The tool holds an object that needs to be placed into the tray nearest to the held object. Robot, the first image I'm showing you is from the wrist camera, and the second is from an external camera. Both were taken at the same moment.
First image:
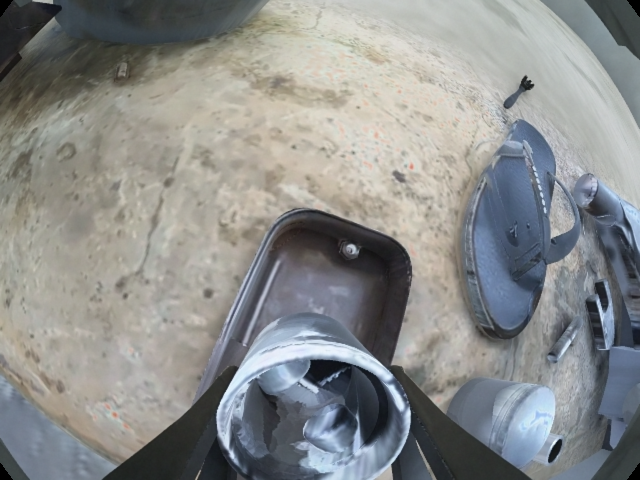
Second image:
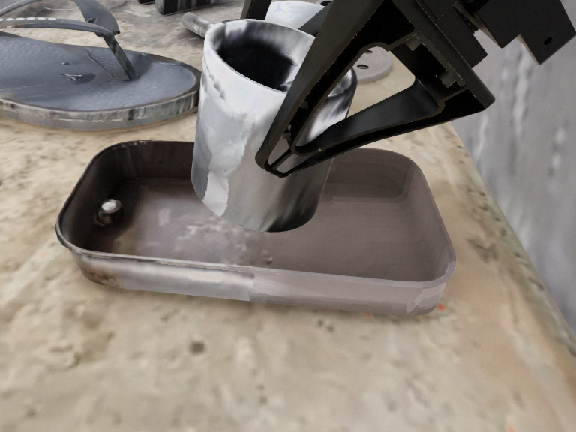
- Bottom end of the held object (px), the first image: [303, 367]
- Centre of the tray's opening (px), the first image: [301, 364]
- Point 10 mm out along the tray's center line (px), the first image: [304, 368]
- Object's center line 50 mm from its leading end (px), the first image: [297, 423]
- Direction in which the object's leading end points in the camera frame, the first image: [-0.02, 0.08, 1.00]
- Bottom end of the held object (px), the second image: [255, 187]
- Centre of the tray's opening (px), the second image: [255, 199]
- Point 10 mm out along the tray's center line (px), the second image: [255, 181]
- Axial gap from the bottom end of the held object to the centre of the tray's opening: 6.7 mm
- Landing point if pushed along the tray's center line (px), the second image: [255, 199]
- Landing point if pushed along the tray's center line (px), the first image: [301, 364]
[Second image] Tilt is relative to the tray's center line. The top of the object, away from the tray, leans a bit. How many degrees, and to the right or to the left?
13° to the right
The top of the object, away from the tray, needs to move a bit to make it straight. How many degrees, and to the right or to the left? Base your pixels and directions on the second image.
13° to the left
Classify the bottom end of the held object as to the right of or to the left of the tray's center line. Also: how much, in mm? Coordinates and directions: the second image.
Left, 0.2 mm
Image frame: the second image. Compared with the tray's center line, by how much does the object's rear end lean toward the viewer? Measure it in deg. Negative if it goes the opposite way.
+6
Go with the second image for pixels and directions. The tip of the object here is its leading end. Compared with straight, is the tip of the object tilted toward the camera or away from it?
The tip is tilted 6° away from the camera.
